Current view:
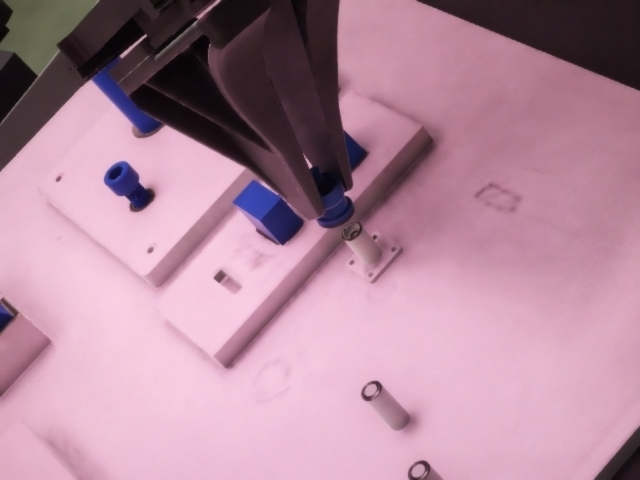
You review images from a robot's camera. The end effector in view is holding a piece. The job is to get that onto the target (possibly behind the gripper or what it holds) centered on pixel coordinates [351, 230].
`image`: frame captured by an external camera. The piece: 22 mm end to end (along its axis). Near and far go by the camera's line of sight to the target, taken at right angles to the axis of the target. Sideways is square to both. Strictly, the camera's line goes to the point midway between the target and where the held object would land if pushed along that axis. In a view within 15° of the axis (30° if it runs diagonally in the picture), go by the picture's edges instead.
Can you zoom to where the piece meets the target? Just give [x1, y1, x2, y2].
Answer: [270, 150, 390, 270]
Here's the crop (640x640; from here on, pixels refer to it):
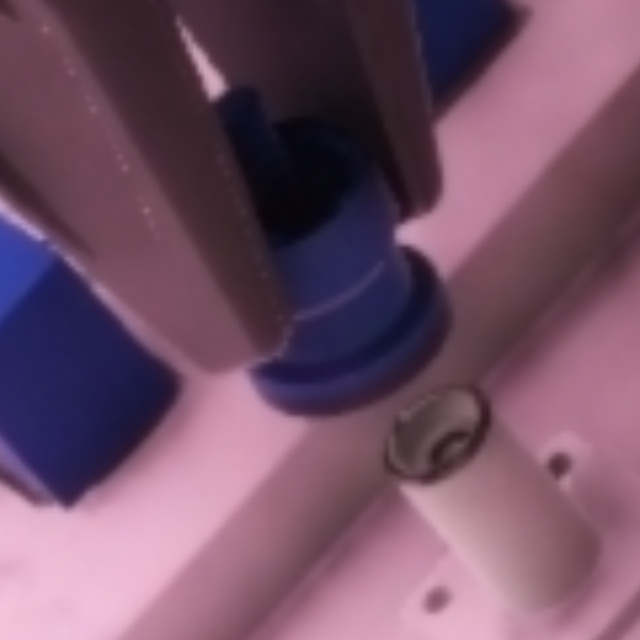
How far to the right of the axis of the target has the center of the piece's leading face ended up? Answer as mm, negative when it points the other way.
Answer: 0
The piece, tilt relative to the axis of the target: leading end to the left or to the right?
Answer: left
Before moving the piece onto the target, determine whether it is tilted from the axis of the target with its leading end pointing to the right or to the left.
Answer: left
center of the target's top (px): (433, 431)
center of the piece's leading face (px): (354, 347)
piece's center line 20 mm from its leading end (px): (243, 126)
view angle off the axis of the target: 51 degrees
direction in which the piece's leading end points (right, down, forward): [0.36, 0.71, 0.61]
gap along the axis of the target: 10 mm
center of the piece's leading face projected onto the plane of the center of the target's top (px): (429, 433)
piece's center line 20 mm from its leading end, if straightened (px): (194, 163)
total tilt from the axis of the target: 11 degrees
